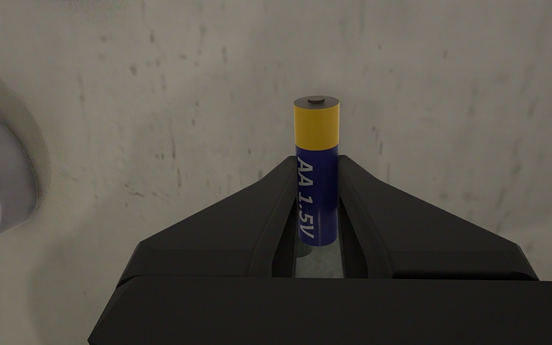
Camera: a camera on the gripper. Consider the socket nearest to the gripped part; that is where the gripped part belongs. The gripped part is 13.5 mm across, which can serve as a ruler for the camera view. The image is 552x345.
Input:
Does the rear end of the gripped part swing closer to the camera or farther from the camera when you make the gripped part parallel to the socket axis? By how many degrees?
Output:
3° farther

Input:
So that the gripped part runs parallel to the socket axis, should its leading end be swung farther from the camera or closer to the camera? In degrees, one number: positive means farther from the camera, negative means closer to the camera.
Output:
-3

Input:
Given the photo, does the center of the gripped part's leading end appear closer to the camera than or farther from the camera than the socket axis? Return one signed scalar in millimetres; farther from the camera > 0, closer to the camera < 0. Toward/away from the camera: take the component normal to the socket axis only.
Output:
-2

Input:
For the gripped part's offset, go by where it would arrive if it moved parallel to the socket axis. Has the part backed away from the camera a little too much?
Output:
No

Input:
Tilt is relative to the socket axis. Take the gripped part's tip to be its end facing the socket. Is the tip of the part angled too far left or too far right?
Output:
Too far right

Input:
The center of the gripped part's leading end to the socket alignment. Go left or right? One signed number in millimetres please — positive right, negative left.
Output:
-8

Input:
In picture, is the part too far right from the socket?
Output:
Yes
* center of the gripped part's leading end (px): [317, 235]
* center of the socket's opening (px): [293, 245]
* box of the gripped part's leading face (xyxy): [298, 224, 337, 247]
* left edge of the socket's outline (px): [273, 243]
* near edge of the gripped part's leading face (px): [317, 247]
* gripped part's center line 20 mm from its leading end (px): [317, 185]
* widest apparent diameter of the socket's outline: 40 px
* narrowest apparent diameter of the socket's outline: 23 px
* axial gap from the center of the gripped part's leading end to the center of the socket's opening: 7 mm
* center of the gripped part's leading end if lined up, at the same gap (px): [294, 229]
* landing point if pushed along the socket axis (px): [316, 251]
